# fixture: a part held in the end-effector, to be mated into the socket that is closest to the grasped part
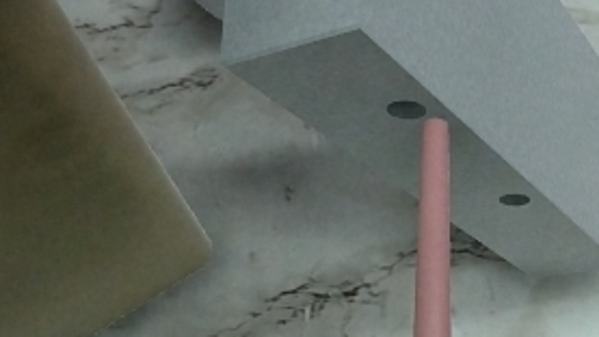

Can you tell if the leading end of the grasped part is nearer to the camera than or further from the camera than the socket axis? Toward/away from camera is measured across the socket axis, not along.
nearer
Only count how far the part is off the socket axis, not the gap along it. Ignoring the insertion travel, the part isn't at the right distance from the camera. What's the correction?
Move it farther from the camera.
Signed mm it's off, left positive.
-5 mm
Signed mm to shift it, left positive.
5 mm
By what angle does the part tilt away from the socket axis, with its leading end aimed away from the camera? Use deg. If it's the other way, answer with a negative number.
1
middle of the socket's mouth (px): (406, 110)
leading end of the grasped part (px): (435, 122)
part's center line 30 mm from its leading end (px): (432, 282)
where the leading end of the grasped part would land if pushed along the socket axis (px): (435, 106)
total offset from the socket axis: 6 mm
